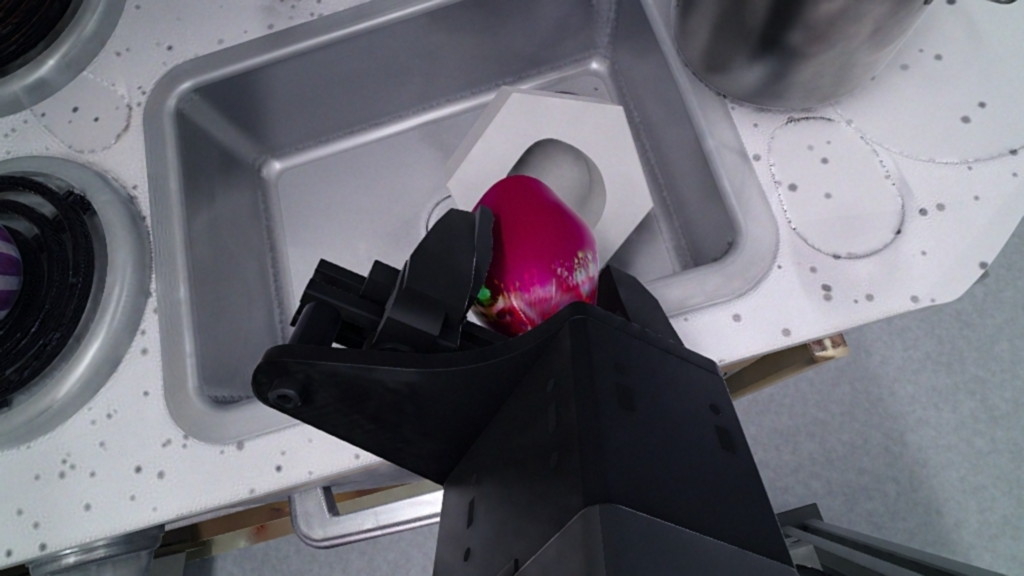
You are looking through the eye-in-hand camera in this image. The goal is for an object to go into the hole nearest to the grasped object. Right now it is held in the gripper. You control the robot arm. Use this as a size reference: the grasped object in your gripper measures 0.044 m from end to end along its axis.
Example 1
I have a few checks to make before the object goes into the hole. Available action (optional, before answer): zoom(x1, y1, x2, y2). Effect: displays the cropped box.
zoom(290, 0, 710, 420)
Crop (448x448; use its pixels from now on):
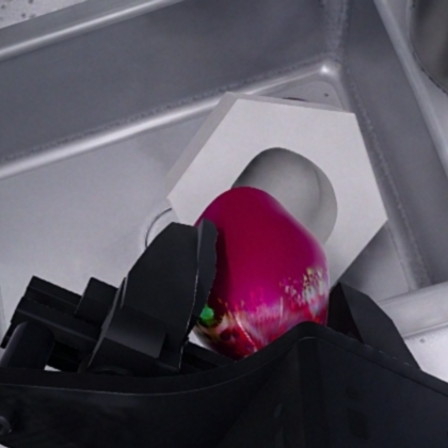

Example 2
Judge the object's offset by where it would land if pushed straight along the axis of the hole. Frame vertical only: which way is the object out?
Toward the top

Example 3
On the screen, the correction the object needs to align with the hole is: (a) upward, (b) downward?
(b) downward

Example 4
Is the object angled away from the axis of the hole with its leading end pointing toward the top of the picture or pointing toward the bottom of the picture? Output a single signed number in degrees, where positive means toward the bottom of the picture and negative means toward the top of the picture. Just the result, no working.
-10

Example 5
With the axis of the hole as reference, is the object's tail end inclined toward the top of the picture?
no

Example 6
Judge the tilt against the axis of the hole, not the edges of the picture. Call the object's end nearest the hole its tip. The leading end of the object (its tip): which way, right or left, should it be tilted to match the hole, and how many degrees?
Left, 8°

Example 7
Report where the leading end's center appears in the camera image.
(252, 259)

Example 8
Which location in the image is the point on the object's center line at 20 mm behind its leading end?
(253, 298)

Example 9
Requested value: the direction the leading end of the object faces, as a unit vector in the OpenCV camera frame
[0.00, -0.54, 0.84]

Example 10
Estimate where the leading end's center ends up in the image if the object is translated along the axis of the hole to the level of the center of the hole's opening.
(225, 206)
